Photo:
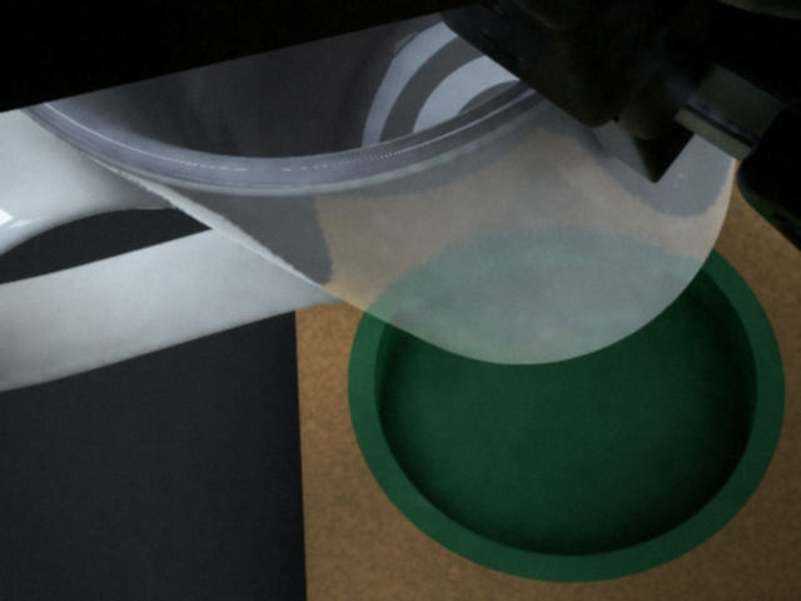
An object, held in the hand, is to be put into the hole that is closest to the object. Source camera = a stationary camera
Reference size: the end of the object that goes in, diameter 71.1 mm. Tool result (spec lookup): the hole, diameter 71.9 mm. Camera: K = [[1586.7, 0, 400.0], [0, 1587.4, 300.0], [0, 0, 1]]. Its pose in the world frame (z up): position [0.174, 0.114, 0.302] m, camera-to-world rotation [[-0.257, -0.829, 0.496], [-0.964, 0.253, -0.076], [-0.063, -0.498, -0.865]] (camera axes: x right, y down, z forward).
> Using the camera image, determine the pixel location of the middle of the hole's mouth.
[564, 375]
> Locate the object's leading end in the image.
[527, 167]
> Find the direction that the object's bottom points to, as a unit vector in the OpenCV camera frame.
[0.24, 0.22, 0.95]
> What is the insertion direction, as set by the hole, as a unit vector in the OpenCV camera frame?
[0.06, 0.50, 0.86]
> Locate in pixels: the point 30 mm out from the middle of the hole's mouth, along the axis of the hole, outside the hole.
[568, 296]
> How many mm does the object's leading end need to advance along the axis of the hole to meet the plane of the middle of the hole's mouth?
45 mm
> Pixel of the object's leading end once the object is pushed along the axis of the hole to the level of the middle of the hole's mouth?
[525, 297]
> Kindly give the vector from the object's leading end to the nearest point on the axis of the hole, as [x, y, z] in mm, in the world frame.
[-18.4, -1.9, 0.0]
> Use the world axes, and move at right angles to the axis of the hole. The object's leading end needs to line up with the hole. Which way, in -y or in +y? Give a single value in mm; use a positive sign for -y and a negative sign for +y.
2
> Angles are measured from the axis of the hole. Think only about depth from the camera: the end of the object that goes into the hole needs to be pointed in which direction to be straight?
Toward the camera
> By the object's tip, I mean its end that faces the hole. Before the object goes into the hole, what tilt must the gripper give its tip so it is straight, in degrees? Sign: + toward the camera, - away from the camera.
+17°
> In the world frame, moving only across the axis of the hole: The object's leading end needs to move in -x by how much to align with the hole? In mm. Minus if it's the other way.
18
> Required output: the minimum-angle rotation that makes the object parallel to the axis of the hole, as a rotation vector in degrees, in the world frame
[14, 13, 0]
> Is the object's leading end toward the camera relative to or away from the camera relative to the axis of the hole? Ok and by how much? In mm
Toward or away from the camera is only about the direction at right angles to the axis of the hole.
away, 17 mm
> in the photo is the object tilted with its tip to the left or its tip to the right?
right
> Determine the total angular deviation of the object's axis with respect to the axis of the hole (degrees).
19 degrees
